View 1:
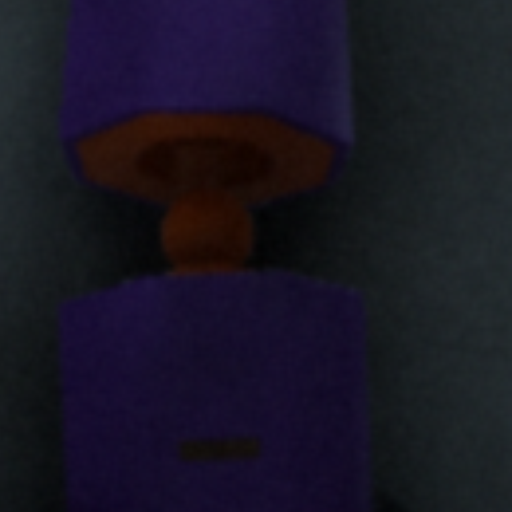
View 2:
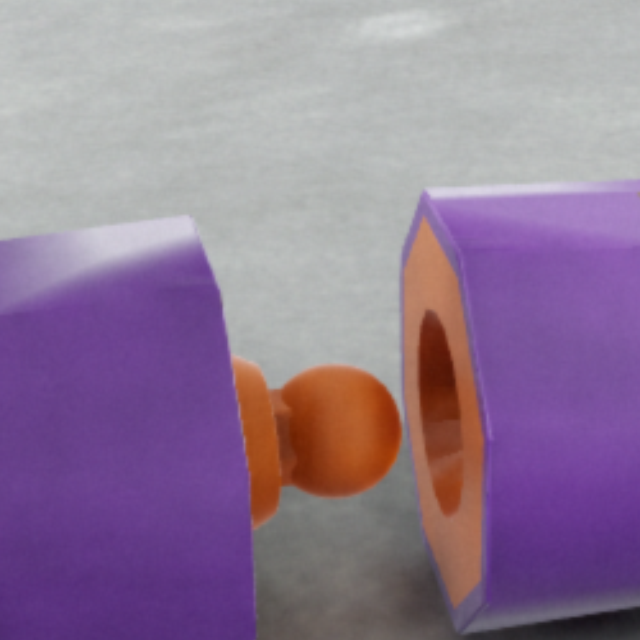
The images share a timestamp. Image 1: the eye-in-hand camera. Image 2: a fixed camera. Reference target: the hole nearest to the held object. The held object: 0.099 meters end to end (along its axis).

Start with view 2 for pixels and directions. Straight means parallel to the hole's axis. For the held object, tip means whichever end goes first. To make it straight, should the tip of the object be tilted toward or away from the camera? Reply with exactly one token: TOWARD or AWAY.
TOWARD
